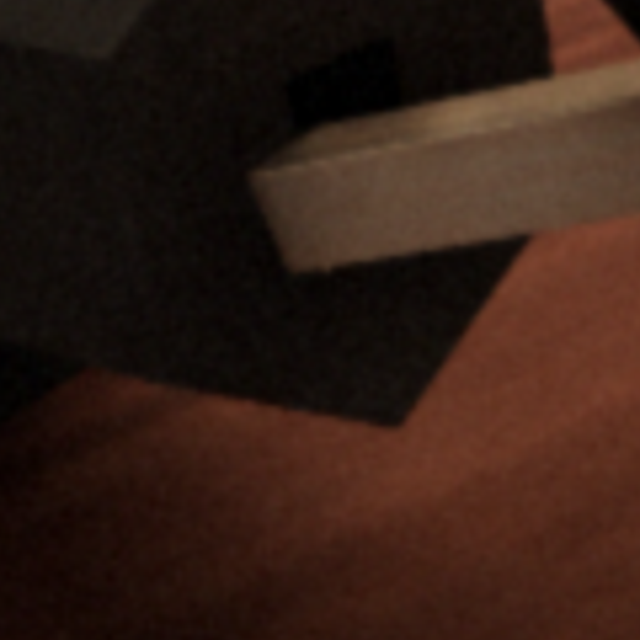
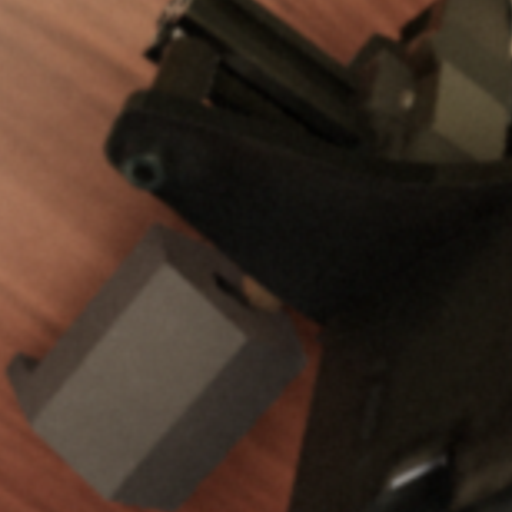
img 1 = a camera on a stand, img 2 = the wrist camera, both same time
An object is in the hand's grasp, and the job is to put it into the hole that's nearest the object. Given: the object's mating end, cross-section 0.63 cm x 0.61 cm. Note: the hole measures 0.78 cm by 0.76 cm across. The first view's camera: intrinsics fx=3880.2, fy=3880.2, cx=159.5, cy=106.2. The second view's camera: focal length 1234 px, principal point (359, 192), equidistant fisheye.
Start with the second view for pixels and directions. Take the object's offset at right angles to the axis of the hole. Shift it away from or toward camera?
Toward

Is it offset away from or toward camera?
Away

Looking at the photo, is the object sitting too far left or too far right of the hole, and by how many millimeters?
Too far right, 4.1 mm

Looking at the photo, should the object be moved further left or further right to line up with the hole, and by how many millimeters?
Further left, 4.1 mm

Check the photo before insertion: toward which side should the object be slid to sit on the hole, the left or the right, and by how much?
The left, 4.1 mm

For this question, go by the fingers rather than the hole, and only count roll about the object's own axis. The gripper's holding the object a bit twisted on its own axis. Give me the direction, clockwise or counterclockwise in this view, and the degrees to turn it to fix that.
Clockwise, 6°

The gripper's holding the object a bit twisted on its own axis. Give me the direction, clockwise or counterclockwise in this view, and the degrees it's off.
Counterclockwise, 6°

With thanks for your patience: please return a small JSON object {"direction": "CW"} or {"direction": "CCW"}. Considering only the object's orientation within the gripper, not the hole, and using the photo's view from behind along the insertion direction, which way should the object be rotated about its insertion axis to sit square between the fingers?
{"direction": "CW"}

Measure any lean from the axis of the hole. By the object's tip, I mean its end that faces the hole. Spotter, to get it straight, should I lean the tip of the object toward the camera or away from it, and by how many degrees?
Toward the camera, 16°
